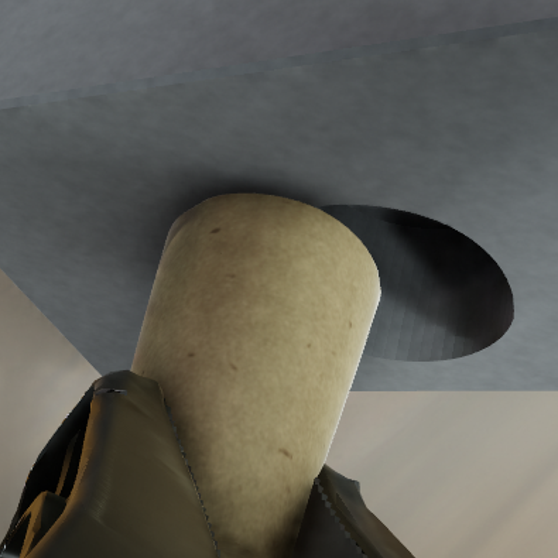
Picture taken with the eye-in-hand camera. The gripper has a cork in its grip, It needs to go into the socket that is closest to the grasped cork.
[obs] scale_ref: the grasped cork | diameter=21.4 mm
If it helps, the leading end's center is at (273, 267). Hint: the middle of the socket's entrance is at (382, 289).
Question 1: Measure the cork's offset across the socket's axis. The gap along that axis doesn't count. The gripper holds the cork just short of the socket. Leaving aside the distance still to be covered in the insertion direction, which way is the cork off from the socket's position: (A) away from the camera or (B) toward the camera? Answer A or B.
B

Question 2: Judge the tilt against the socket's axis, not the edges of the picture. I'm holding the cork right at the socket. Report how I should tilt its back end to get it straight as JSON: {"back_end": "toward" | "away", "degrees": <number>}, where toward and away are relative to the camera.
{"back_end": "away", "degrees": 4.6}

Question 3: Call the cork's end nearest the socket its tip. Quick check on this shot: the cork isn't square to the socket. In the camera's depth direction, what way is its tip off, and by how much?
Away from the camera, 4.6°

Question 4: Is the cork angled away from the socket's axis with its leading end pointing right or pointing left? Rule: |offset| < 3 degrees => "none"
none

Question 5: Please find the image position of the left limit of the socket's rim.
(253, 254)

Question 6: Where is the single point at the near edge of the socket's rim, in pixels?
(408, 211)

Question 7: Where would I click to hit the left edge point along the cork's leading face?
(167, 239)

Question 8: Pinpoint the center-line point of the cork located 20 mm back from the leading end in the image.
(218, 447)

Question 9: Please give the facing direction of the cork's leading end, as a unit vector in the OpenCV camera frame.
[0.20, -0.69, 0.69]

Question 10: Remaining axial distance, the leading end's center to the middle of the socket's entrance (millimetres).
2 mm

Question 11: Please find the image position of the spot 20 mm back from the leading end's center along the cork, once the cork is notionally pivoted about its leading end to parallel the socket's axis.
(216, 455)

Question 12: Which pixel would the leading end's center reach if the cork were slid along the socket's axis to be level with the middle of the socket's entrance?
(278, 253)
